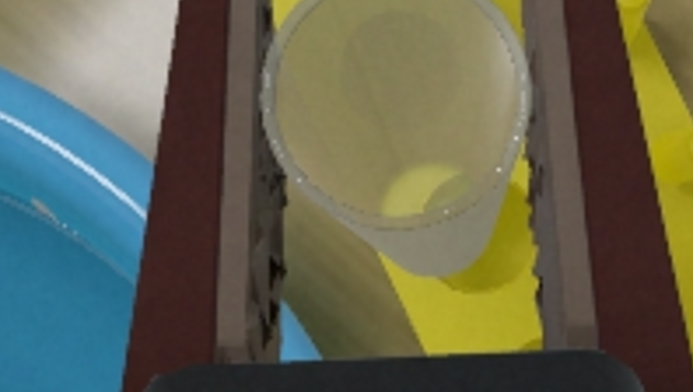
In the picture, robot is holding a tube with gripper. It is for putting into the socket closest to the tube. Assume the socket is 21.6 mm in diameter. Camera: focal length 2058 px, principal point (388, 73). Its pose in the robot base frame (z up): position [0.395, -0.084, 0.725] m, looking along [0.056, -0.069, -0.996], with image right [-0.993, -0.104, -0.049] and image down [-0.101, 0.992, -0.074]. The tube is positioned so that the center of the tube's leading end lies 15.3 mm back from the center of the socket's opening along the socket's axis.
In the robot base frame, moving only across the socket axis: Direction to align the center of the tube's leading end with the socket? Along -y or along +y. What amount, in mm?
+y, 1.3 mm
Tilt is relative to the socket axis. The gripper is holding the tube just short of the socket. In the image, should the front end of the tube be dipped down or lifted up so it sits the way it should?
up
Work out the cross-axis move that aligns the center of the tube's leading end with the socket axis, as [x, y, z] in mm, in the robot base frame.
[-7.6, 1.3, 0.0]
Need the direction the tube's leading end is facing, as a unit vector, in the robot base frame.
[0.01, 0.04, -1.00]
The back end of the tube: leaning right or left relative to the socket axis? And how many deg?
right, 1°
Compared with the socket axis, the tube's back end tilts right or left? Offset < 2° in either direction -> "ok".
ok
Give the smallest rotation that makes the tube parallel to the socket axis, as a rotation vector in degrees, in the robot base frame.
[-2, 0, 0]
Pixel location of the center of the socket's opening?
(479, 232)
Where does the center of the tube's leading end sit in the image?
(434, 220)
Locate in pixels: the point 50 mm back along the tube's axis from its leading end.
(429, 204)
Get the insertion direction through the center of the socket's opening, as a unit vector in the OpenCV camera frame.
[0.05, 0.07, 1.00]
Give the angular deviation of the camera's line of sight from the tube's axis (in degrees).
3°
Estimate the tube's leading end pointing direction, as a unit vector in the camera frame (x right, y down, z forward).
[0.04, 0.12, 0.99]
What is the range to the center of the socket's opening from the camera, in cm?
36.3 cm
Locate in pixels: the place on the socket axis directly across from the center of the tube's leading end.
(478, 232)
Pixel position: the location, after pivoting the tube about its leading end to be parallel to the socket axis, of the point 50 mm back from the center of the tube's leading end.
(425, 219)
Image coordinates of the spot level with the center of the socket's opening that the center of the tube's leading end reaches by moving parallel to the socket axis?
(436, 220)
